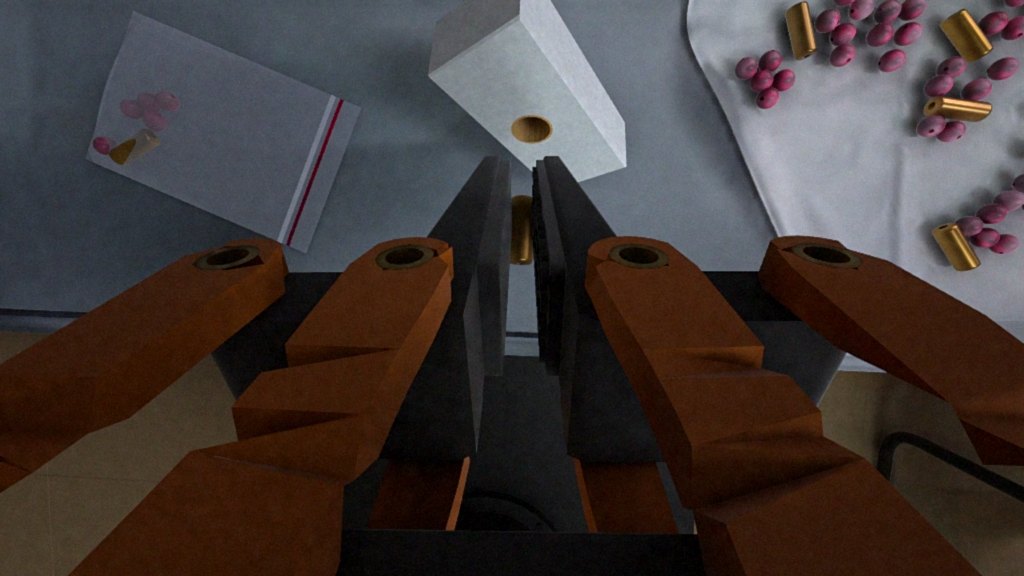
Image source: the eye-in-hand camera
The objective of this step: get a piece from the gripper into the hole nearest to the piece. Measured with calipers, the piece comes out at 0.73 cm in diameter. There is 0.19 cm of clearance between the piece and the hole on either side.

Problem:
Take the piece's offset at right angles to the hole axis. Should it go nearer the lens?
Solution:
Yes

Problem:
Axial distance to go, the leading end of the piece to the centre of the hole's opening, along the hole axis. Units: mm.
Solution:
21.5 mm

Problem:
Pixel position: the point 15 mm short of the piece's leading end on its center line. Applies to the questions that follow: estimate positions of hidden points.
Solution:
(520, 248)

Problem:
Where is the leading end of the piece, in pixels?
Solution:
(523, 197)

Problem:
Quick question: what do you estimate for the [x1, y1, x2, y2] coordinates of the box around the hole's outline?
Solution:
[513, 116, 550, 142]

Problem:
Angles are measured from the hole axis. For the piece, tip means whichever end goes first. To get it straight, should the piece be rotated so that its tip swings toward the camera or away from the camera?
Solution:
Away from the camera

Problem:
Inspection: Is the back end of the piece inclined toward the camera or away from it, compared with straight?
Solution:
The back end is inclined 14° away from the camera.

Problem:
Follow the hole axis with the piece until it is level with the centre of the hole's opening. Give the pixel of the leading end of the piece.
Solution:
(526, 136)

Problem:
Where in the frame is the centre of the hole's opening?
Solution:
(531, 130)

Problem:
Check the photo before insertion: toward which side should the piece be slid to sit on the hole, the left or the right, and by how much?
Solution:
The right, 1.6 mm

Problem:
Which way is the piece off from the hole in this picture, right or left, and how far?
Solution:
Left, 1.6 mm

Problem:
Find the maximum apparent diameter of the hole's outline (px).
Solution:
37 px

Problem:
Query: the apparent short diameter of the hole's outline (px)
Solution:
25 px
